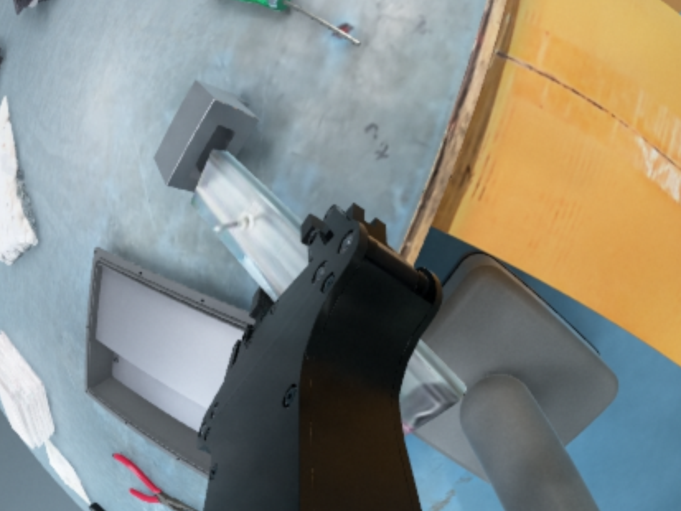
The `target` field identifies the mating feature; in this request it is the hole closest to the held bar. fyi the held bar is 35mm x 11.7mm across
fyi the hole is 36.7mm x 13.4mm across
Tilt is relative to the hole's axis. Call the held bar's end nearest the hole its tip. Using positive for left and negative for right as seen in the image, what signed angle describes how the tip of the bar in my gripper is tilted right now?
7°

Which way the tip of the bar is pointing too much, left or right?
It points too much to the left.

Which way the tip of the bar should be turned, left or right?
It should be turned to the right.

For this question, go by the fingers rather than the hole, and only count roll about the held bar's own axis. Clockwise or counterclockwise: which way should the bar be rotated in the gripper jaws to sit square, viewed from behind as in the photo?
Clockwise

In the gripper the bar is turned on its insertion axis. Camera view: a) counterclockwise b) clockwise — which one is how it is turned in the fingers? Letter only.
a

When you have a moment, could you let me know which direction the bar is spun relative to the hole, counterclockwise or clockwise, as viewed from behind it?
Counterclockwise

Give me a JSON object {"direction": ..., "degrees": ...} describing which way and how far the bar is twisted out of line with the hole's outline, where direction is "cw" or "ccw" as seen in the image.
{"direction": "ccw", "degrees": 6}

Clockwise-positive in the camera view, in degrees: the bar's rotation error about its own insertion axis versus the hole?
-6°

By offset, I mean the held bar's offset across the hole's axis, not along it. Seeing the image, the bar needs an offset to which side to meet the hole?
The right

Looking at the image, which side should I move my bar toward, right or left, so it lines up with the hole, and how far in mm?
Right, 9 mm

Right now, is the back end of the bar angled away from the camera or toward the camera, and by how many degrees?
Away from the camera, 5 degrees

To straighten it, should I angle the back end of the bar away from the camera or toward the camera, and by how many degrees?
Toward the camera, 5 degrees

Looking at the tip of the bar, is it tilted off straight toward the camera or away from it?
Toward
